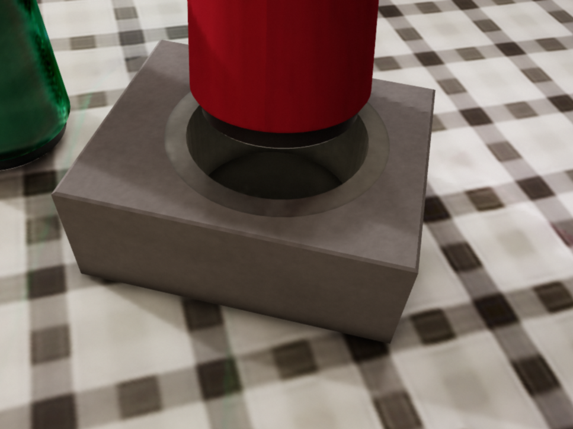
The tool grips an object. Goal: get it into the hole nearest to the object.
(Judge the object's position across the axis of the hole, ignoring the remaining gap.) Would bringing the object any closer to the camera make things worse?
No
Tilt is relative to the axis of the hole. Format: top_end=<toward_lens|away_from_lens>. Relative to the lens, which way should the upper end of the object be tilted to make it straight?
top_end=toward_lens
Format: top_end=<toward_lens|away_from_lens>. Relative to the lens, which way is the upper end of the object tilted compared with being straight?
top_end=away_from_lens
